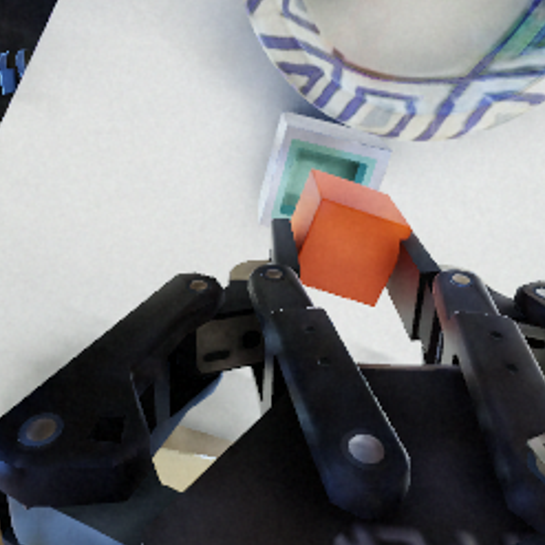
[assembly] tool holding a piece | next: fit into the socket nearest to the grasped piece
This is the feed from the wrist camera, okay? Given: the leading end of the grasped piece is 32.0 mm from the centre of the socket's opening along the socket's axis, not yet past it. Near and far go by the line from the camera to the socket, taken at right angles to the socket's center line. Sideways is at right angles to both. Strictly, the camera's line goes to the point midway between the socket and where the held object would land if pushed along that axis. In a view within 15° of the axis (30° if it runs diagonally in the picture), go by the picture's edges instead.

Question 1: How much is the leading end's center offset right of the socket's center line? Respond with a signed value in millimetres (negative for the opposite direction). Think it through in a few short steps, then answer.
Leading end at (335, 217), socket at (322, 189)
Gap along the axis ≈ 32.0 mm
Pushed straight in, it lands at (324, 188)
Its miss has a component of 1.4 px right
Scale that way ≈ 2.37 px/mm
Offset = 1.4 / 2.37 = 0.6 mm
=> 0.6

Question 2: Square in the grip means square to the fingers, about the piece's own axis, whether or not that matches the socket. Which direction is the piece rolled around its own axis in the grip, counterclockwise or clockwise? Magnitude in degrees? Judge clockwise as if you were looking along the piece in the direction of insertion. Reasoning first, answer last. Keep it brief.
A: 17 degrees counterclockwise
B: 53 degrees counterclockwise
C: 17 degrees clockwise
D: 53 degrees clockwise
Across its leading end, its midline runs from (296, 204) to (373, 229)
Square in the fingers, that would run from (294, 215) to (376, 218)
So it's rolled about 17° clockwise
=> C

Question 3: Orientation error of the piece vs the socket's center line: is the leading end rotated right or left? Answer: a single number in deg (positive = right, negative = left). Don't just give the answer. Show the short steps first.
Leading end at (335, 217)
20 mm back along its center line: (344, 240)
If it were straight, that would be at (344, 240)
The difference has a component of 0.2 px left
At about 3.1 px/mm, that's 0.2 / 3.1 = 0.1 mm
Its back end leans asin(0.1 / 20) = 0° that way
=> 0

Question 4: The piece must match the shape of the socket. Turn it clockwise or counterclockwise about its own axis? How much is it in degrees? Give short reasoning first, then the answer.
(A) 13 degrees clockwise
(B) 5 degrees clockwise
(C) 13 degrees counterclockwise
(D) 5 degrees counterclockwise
Across its leading end, its midline runs from (296, 204) to (373, 229)
Matched to the socket, that would run from (295, 207) to (374, 226)
So it's rolled about 5° clockwise
=> D

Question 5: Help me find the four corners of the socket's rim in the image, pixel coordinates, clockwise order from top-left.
(297, 147), (368, 164), (346, 228), (278, 213)

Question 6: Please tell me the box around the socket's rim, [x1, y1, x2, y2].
[278, 147, 368, 228]

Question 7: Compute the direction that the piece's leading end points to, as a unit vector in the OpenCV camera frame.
[-0.01, -0.32, 0.95]

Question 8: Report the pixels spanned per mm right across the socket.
2.4
